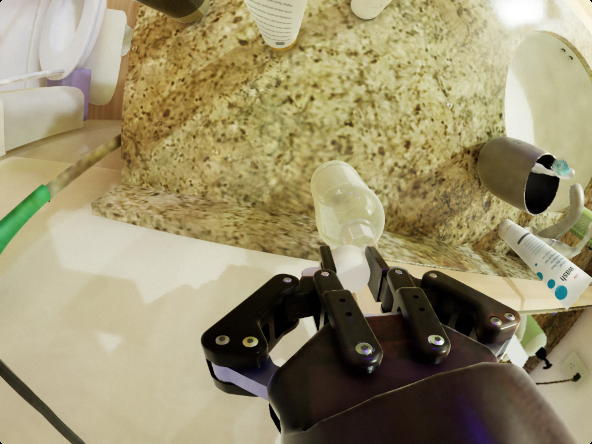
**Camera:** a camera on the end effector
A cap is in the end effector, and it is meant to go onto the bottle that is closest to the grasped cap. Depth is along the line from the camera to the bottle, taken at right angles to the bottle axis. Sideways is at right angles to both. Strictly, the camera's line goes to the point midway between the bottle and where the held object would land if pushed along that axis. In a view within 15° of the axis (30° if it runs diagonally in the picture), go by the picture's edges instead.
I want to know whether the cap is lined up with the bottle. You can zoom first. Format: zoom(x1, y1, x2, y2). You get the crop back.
zoom(280, 200, 410, 330)
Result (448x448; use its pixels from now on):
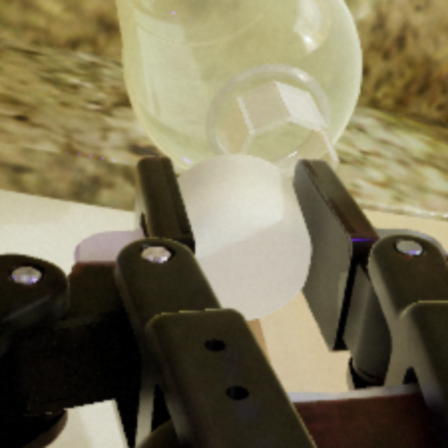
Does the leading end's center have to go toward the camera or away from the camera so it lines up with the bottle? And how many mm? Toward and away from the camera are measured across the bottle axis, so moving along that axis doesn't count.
toward, 3.3 mm
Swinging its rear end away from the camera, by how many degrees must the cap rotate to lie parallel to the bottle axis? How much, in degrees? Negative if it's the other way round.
0
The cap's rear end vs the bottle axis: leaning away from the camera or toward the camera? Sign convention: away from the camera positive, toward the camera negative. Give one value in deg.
0
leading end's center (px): (228, 212)
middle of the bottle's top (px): (286, 164)
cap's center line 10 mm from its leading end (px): (235, 242)
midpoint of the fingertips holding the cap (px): (229, 201)
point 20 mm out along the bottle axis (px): (309, 221)
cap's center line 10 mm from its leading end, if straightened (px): (236, 242)
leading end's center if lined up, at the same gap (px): (290, 176)
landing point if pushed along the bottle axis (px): (225, 200)
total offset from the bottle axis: 14.5 mm
